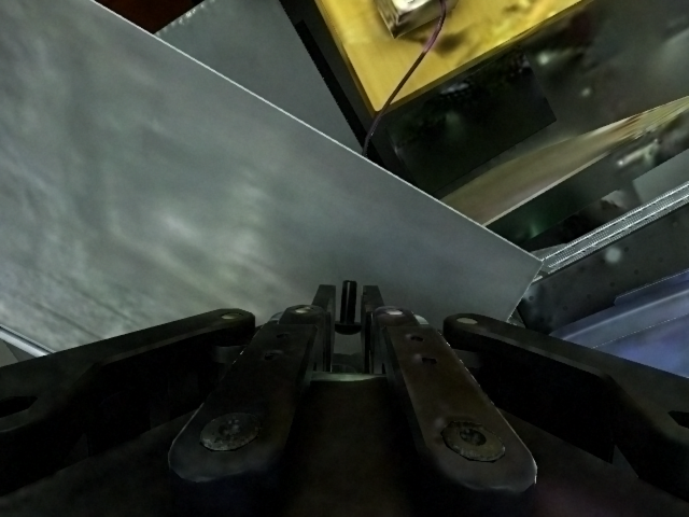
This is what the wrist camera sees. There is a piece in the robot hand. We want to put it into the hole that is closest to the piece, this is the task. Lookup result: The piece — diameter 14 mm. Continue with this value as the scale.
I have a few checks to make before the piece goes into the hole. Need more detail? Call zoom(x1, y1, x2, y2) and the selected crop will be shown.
zoom(270, 260, 430, 420)
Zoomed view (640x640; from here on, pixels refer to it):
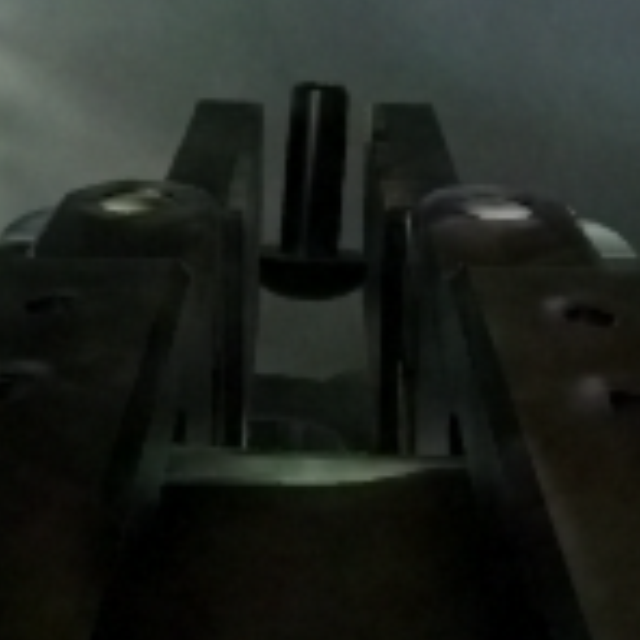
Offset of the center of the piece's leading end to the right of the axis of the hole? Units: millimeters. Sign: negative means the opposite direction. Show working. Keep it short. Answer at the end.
Leading end at (305, 296), hole at (270, 453)
Gap along the axis ≈ 16.9 mm
Pushed straight in, it lands at (293, 454)
Its miss has a component of 23.0 px right
Scale that way ≈ 9.81 px/mm
Offset = 23.0 / 9.81 = 2.3 mm
Final answer: +2.3
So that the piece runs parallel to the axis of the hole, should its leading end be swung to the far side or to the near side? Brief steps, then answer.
If it were straight, the piece would be seen about 71° from end-on
It's seen about 81° from end-on
Its rear end leans 81 - 71 = 10° to the far side, so its leading end points to the near side
Final answer: far side
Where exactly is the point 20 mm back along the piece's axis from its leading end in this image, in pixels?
(319, 98)
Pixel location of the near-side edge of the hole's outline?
(267, 492)
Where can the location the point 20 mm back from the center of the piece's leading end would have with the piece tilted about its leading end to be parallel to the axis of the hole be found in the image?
(320, 102)
